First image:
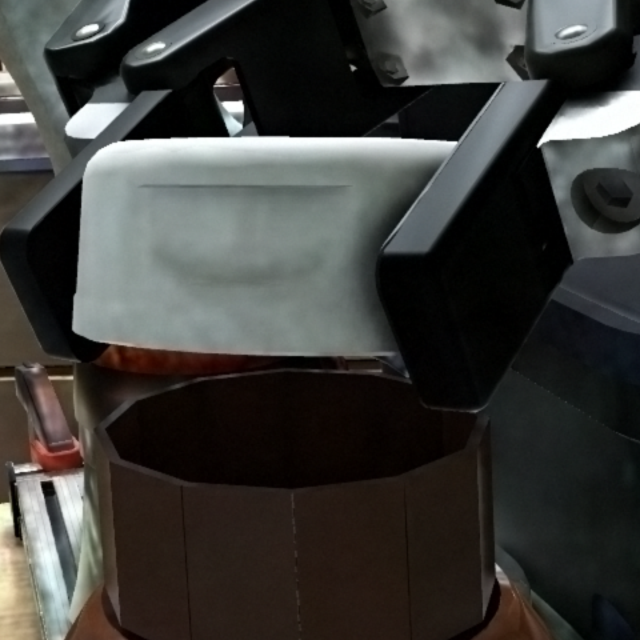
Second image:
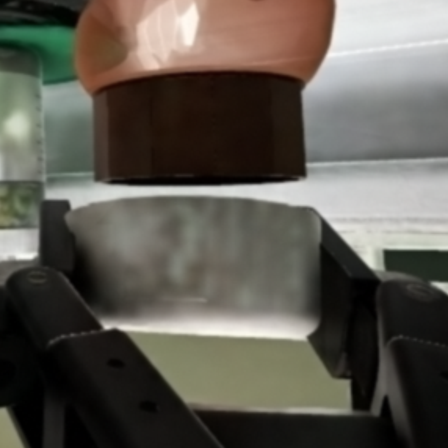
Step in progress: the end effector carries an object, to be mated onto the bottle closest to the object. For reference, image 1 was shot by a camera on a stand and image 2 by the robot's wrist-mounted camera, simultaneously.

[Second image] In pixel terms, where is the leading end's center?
(186, 219)
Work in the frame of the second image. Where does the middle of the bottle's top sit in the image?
(197, 181)
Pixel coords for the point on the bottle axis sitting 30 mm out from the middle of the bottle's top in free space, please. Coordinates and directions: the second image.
(202, 312)
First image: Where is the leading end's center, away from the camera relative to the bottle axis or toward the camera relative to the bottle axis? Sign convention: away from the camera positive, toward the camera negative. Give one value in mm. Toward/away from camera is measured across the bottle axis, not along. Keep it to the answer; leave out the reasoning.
8.3
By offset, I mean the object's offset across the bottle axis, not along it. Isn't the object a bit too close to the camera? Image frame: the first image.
No
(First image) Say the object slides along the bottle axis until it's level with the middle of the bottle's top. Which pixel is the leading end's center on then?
(290, 401)
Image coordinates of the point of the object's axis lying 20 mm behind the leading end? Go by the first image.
(286, 175)
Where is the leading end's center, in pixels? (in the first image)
(285, 333)
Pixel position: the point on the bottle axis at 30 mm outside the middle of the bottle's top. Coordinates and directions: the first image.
(274, 179)
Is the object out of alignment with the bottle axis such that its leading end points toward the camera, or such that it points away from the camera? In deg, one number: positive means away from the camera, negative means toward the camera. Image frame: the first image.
-9.4
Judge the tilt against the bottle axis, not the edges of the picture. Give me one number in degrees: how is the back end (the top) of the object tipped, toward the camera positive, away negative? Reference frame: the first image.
-9.4°
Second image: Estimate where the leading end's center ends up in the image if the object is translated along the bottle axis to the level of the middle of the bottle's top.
(185, 180)
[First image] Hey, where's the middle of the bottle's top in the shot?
(288, 422)
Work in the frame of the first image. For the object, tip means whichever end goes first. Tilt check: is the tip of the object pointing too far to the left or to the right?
left
